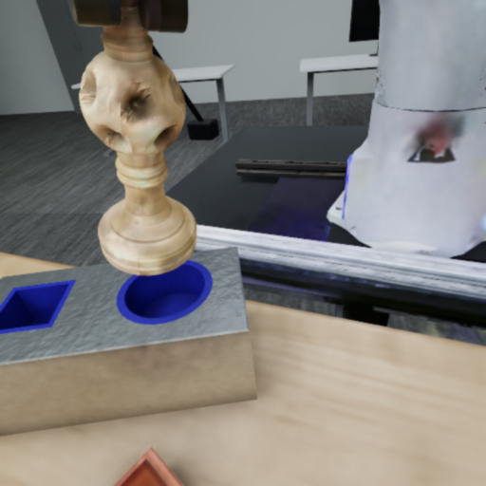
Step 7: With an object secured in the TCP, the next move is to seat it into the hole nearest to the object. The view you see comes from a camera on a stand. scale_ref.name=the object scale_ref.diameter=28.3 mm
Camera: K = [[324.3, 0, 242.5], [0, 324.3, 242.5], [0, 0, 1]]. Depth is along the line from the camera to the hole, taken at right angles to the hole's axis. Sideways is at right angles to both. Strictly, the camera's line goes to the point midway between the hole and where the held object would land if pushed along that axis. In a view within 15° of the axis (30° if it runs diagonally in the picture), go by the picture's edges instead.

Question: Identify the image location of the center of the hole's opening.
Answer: (165, 288)
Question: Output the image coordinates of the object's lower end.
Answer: (150, 241)
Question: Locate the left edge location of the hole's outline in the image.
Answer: (124, 301)
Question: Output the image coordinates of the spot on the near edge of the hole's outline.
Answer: (173, 314)
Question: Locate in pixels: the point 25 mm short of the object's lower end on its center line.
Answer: (143, 174)
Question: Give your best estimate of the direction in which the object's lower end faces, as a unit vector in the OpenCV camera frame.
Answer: [-0.14, 0.68, 0.72]
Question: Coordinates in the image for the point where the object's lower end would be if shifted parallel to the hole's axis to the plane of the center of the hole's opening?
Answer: (167, 297)
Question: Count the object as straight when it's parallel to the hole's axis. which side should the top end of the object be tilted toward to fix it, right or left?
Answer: left
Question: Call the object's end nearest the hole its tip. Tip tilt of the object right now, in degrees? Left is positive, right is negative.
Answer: +7°
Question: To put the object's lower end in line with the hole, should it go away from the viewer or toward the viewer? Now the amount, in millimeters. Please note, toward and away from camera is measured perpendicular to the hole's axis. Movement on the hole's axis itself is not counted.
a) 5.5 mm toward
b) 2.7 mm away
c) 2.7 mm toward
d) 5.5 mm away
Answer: d
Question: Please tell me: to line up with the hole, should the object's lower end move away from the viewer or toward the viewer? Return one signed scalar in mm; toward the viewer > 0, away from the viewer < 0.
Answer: -5.5
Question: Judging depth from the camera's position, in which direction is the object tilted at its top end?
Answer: Toward the camera's position
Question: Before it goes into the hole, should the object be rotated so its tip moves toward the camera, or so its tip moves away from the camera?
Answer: It should be rotated so its tip moves toward the camera.
